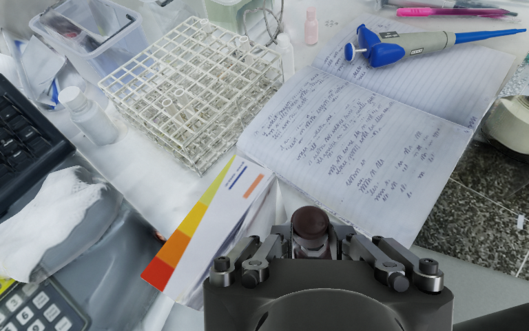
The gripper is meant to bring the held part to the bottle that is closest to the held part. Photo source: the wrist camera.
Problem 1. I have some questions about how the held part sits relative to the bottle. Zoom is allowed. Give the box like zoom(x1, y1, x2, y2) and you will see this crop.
zoom(250, 200, 350, 300)
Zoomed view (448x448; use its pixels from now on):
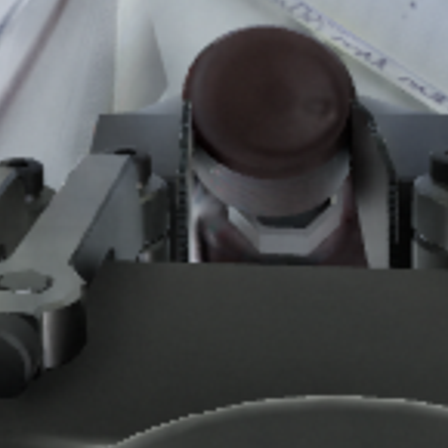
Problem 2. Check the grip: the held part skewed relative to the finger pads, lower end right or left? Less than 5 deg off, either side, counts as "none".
none
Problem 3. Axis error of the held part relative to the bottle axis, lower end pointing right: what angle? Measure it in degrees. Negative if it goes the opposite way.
-1
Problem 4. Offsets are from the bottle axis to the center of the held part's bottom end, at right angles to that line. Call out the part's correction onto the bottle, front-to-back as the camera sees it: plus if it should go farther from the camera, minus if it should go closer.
+4.9 mm
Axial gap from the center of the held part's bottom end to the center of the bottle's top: 32.9 mm
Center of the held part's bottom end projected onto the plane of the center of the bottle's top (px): x=270, y=204
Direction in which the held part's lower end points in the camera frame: [0.10, 0.63, 0.77]
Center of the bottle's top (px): x=285, y=179
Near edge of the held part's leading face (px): x=269, y=219
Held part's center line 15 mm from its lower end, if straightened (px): x=269, y=105
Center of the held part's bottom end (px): x=269, y=140
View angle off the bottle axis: 19 deg
